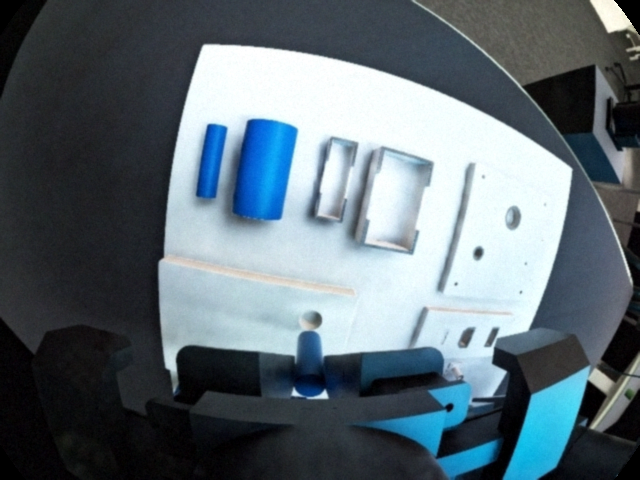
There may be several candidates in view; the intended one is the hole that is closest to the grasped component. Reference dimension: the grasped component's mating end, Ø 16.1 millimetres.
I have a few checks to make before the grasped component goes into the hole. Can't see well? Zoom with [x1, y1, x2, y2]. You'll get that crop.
[230, 280, 380, 430]
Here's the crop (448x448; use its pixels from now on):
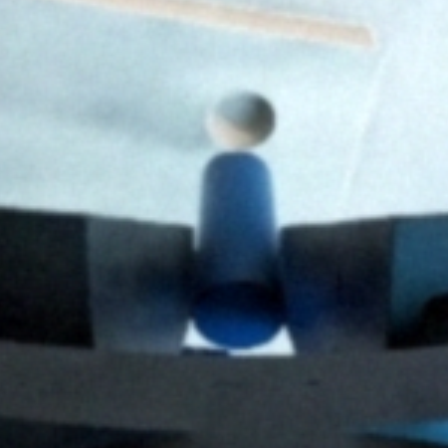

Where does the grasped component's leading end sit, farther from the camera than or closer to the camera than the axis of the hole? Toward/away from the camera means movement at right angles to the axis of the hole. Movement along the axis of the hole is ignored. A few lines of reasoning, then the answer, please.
Leading end at (236, 180), hole at (241, 121)
Gap along the axis ≈ 19.5 mm
Pushed straight in, it lands at (233, 136)
Its miss has a component of 14.7 px farther from the camera
Scale that way ≈ 3.45 px/mm
Offset = 14.7 / 3.45 = 4.3 mm
Answer: Farther

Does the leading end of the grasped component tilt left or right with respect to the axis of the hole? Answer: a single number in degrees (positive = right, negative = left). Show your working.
Leading end at (236, 180)
30 mm back along its center line: (237, 255)
If it were straight, that would be at (243, 265)
The difference has a component of 5.0 px left
At about 5.25 px/mm, that's 5.0 / 5.25 = 1.0 mm
Its back end leans asin(1.0 / 30) = 2° that way, so its leading end points right
Answer: 2

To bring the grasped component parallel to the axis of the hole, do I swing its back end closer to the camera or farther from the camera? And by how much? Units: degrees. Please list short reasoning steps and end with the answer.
If it were straight, the grasped component would be seen about 35° from end-on
It's seen about 30° from end-on
Its back end leans 35 - 30 = 5° closer to the camera, so its leading end points farther from the camera
Answer: 5° farther
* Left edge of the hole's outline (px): (206, 123)
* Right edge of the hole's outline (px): (275, 118)
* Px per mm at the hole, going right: 4.1
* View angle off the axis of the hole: 30°
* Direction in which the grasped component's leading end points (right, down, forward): [-0.04, -0.13, 0.99]
